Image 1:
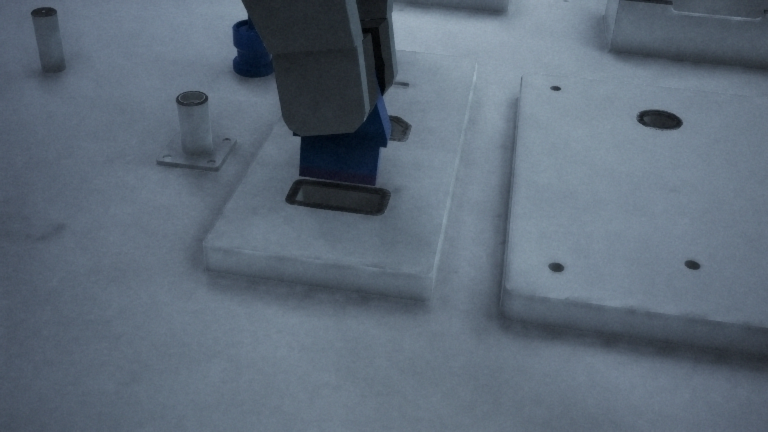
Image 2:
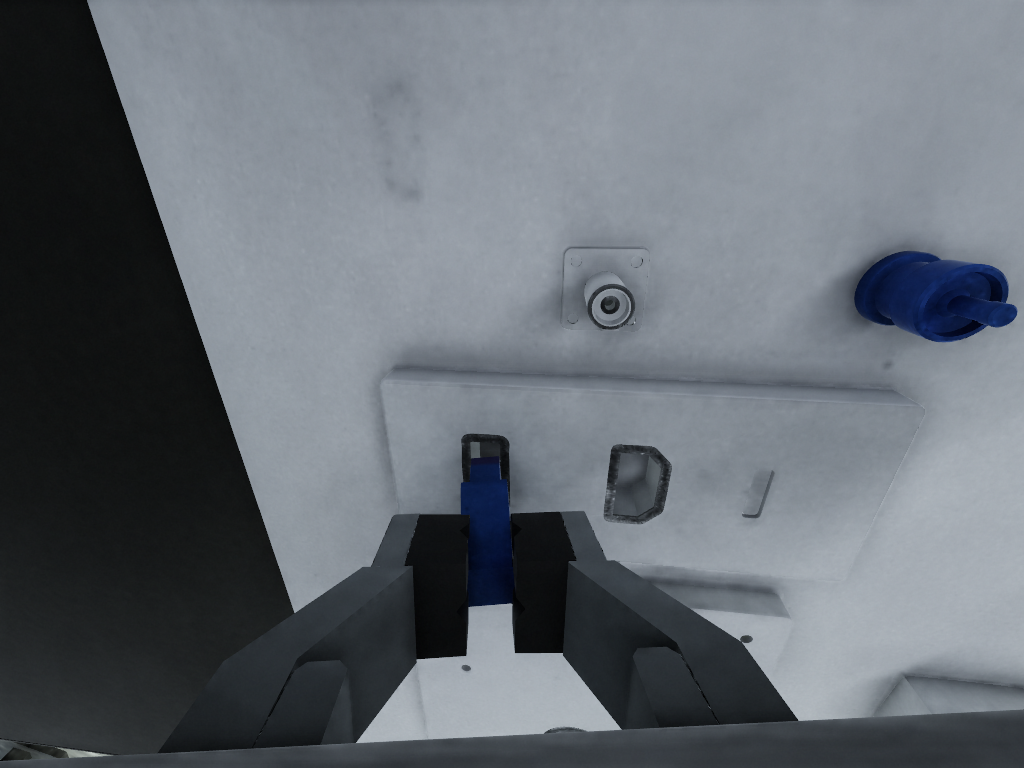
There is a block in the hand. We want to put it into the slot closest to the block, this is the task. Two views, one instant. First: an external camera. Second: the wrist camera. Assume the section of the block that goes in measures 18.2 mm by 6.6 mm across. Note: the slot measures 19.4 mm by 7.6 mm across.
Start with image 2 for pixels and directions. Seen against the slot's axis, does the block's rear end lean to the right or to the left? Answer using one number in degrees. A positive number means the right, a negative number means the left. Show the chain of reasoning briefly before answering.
Leading end at (488, 487)
20 mm back along its center line: (489, 556)
If it were straight, that would be at (471, 553)
The difference has a component of 18.0 px to the right
At about 5.13 px/mm, that's 18.0 / 5.13 = 3.5 mm
Its rear end leans asin(3.5 / 20) = 10° that way, so its leading end points to the left
So: 10
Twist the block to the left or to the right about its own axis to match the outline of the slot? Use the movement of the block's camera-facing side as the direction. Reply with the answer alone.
right
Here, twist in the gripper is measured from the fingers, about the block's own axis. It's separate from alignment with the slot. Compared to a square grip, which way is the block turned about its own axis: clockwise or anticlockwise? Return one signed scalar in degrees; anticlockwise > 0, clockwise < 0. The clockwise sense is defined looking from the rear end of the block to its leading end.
6
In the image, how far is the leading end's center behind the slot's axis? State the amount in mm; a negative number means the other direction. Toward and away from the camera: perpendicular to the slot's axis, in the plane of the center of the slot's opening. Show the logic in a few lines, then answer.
Image 2: leading end at (488, 487), slot at (486, 475)
Image 1: leading end at (339, 176), slot at (338, 196)
Let g be the gap along the axis, d the offset away from image 2's camera, and s the offset to the right in image 2
s ≈ 1.4 mm
In image 2 it looks 2.5 mm out along the axis: 0.62 g + 0.78 d - 0.01 s = 2.5
In image 1 it looks 4.8 mm out along the axis: 0.84 g - 0.24 d + 0.49 s = 4.8
Solving: g = 4.7 mm, d = -0.5 mm
So: -0.5
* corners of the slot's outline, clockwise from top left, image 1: (302, 183), (381, 193), (375, 210), (294, 200)
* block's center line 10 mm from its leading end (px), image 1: (342, 136)
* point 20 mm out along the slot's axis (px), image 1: (338, 121)
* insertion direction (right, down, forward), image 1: [-0.04, 0.83, 0.56]
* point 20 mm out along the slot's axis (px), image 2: (468, 535)
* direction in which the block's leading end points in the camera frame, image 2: [-0.06, -0.44, 0.90]
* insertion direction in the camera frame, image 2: [0.12, -0.41, 0.91]
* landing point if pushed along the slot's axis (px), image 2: (491, 475)
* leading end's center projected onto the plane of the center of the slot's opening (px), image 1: (338, 193)
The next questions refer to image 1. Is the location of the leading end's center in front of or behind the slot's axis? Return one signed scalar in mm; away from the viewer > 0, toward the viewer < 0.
1.5
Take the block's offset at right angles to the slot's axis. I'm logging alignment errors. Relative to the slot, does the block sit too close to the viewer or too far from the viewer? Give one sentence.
It sits too far from the viewer.
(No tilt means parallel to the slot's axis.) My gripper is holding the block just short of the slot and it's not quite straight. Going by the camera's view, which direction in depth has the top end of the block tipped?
Away from the camera
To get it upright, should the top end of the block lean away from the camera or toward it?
toward
